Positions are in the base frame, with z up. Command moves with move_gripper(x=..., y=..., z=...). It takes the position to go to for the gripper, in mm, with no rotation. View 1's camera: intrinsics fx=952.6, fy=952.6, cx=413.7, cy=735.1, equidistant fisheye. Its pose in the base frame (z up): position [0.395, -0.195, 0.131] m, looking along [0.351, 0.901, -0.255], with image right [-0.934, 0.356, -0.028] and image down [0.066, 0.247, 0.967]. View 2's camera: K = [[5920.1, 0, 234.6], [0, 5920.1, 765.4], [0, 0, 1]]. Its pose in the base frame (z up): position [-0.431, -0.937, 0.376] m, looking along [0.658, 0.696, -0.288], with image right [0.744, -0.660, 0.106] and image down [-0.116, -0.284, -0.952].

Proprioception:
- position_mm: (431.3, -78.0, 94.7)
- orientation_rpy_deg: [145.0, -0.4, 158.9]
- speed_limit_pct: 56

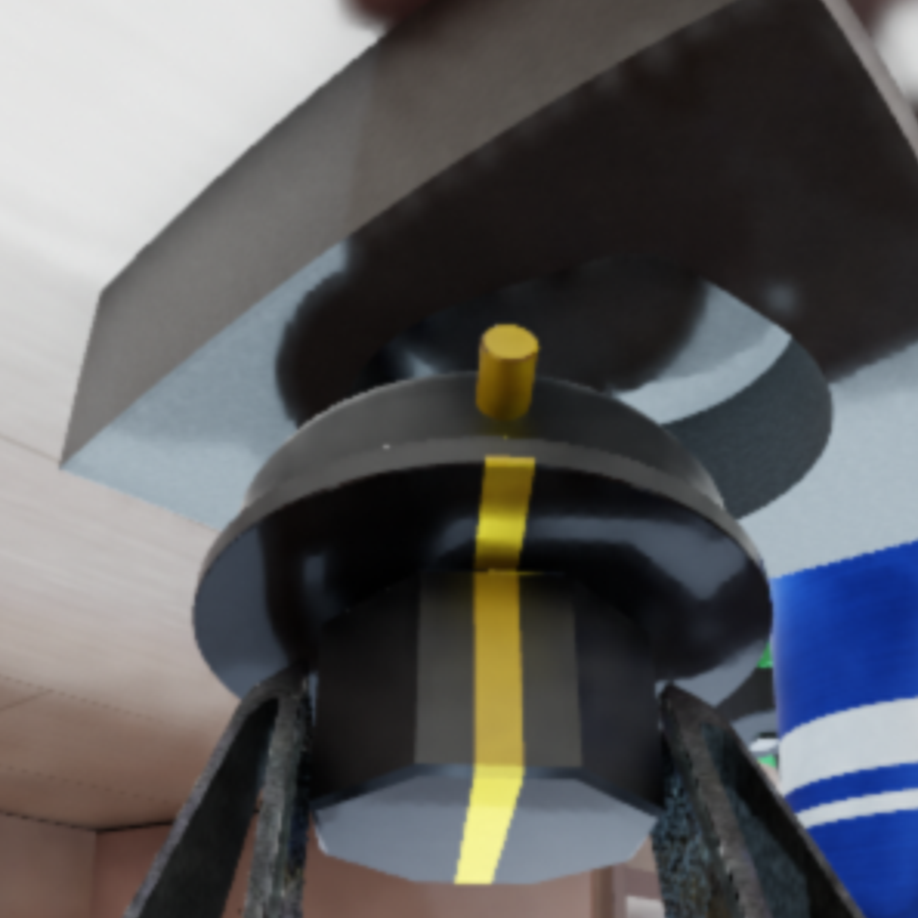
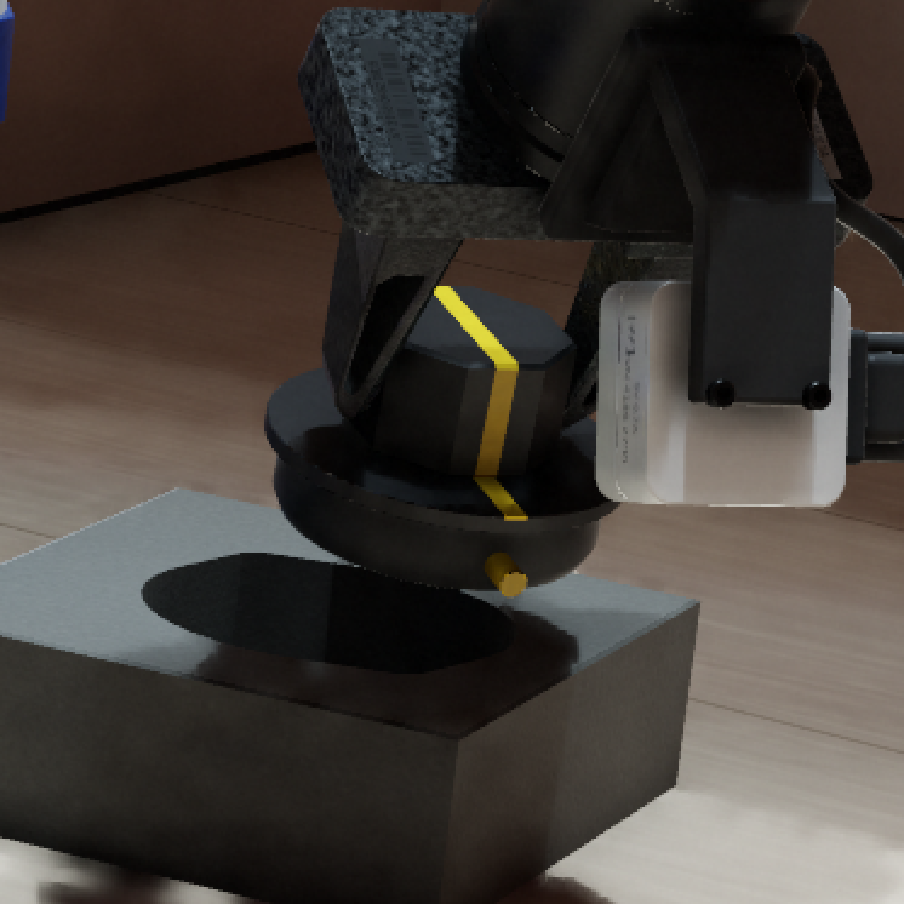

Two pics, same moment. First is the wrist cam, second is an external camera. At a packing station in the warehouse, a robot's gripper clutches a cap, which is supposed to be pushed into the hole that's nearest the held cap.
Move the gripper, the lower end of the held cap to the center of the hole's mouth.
move_gripper(x=417.2, y=-64.5, z=72.9)
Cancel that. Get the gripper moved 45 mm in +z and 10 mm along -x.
move_gripper(x=421.3, y=-78.0, z=139.7)
